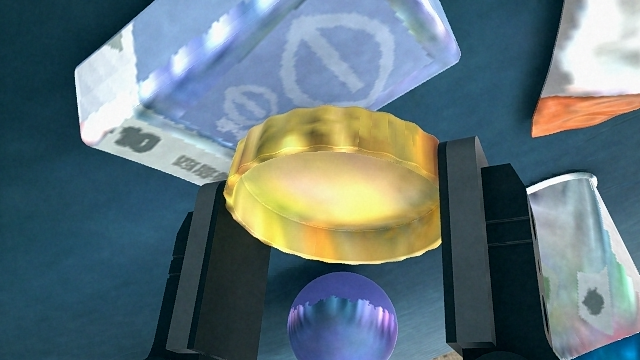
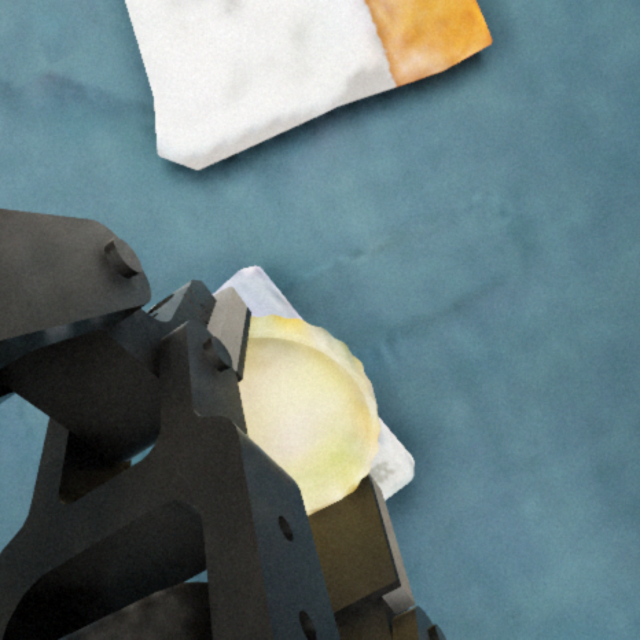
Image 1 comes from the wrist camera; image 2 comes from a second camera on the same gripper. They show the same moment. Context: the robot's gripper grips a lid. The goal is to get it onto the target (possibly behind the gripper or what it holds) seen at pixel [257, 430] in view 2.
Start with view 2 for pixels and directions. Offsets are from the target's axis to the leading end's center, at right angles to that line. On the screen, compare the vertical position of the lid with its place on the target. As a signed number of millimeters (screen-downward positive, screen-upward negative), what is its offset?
-8 mm
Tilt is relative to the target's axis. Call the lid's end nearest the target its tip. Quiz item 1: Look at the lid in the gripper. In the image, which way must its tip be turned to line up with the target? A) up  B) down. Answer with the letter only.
B
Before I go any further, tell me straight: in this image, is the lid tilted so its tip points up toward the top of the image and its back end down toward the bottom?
Yes
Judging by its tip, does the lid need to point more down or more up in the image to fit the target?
down
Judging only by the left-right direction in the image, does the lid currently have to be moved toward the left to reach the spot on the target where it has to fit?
Yes
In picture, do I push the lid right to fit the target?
No
